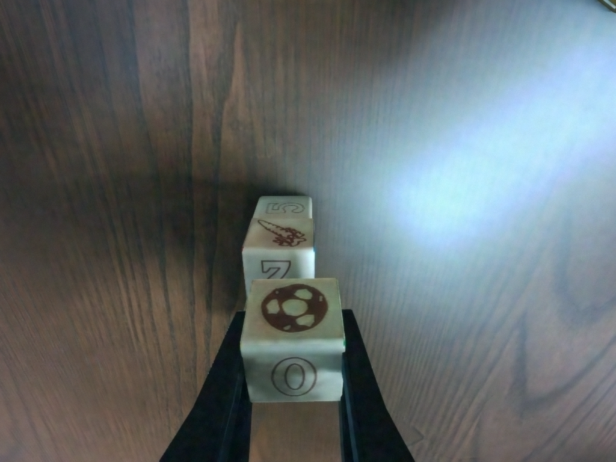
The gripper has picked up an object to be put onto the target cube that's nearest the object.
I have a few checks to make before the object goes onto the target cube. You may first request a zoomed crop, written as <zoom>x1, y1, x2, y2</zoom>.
<zoom>200, 200, 400, 400</zoom>
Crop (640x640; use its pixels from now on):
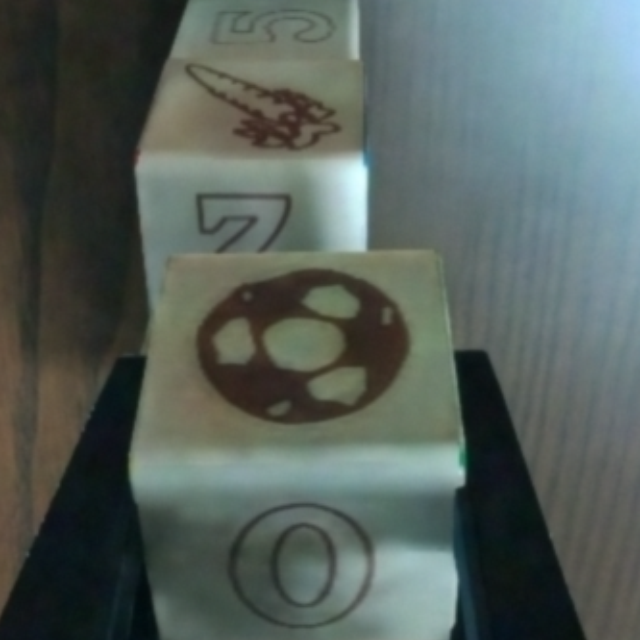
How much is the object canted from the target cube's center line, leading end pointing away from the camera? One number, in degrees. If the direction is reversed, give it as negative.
-5
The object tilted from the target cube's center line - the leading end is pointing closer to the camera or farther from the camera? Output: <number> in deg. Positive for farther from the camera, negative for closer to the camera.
-5
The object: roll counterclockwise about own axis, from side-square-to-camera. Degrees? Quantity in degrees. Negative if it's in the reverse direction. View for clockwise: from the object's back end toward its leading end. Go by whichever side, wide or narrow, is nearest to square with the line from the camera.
3
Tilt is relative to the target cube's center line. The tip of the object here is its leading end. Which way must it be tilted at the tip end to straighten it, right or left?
right
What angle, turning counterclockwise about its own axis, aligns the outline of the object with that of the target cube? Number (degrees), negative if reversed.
-1
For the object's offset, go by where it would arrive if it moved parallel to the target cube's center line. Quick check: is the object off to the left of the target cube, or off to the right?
It's off to the right.
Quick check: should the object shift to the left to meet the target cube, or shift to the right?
It should shift to the left.
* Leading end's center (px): [307, 340]
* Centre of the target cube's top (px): [254, 252]
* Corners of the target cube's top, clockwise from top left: [131, 158], [369, 161], [365, 338], [149, 336]
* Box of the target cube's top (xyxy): [131, 158, 369, 338]
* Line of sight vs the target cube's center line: 37 degrees
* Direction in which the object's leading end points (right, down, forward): [-0.01, -0.55, 0.84]
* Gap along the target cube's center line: 17.1 mm
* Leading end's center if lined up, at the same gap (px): [242, 339]
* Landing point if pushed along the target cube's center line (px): [312, 253]
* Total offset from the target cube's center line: 7.8 mm
